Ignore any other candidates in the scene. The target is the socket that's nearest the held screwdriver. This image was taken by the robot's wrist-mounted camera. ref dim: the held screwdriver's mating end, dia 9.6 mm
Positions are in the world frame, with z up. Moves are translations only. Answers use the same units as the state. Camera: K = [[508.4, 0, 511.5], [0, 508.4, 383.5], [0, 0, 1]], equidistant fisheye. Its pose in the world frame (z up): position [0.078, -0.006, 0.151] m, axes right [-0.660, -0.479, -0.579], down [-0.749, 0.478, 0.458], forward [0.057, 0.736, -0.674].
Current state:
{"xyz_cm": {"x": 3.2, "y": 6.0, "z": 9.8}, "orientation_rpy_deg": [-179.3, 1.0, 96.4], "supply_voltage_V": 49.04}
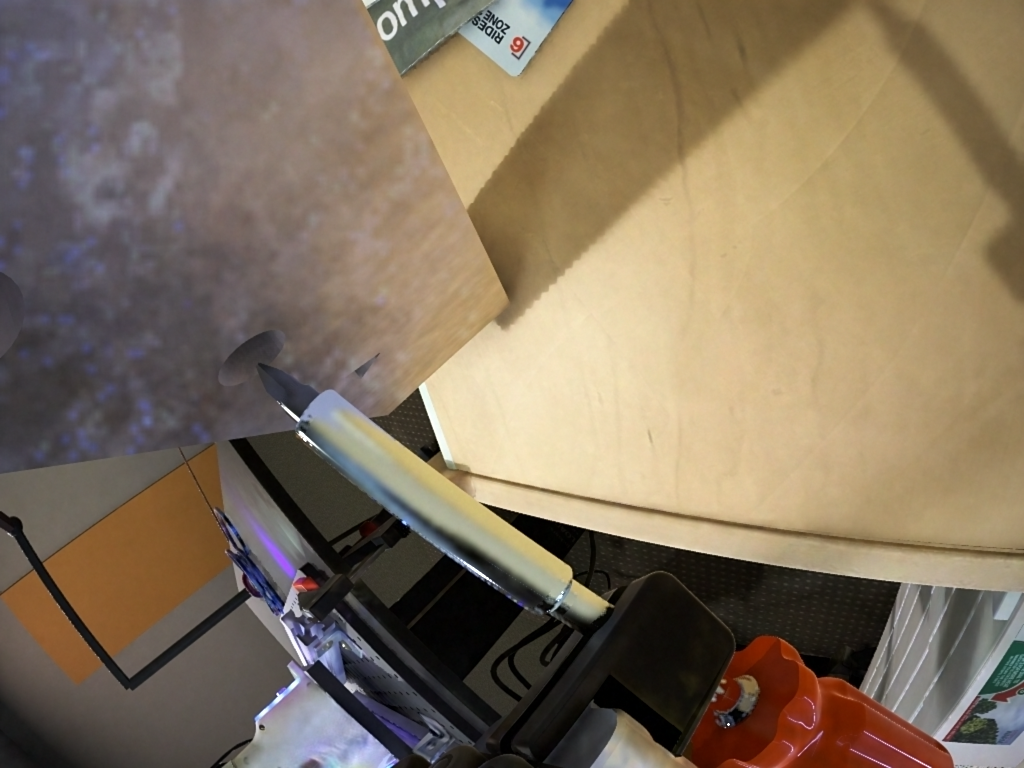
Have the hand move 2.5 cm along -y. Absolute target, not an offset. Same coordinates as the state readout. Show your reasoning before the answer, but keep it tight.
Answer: Now at {"x": 3.2, "y": 6.0, "z": 9.8}
Move by {"x": 0.0, "y": -2.5, "z": 0.0}
x: 3.2 + 0.0 = 3.2
y: 6.0 - 2.5 = 3.5
z: 9.8 + 0.0 = 9.8
=> {"x": 3.2, "y": 3.5, "z": 9.8}
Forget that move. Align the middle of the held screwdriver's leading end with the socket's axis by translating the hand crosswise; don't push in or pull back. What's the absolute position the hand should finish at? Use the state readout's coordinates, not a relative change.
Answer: {"x": 3.2, "y": 6.0, "z": 9.8}
